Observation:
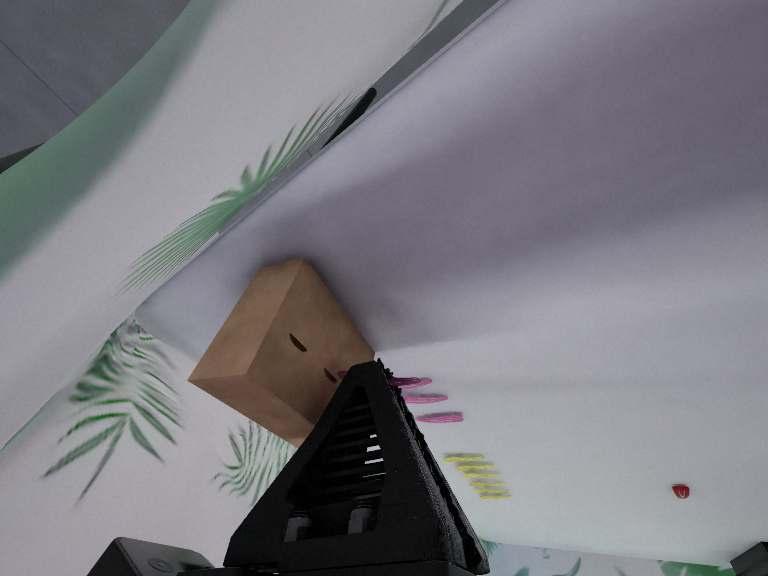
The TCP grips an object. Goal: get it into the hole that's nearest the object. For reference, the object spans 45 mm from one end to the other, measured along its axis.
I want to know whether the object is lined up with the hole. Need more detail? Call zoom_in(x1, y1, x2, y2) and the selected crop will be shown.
zoom_in(300, 290, 460, 450)
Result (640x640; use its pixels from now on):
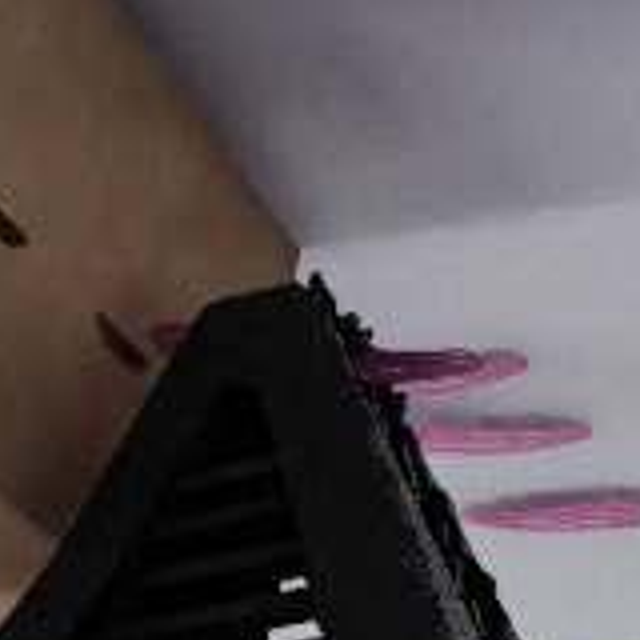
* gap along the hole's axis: 3.9 mm
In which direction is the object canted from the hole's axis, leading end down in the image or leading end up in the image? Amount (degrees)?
up, 7.3°
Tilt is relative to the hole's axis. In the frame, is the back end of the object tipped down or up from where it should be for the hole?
down
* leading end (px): [155, 347]
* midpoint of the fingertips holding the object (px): [285, 321]
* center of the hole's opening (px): [121, 347]
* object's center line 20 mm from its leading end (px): [288, 357]
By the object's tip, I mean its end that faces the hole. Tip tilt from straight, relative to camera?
4.5° away from the camera.
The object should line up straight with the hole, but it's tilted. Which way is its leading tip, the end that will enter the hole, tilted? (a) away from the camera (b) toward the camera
a
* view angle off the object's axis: 53.8°
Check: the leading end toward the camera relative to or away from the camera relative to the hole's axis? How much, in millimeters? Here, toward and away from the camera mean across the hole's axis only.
away, 1.9 mm
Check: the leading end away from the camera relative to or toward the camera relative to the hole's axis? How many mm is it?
away, 1.9 mm
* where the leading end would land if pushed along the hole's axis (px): [129, 349]
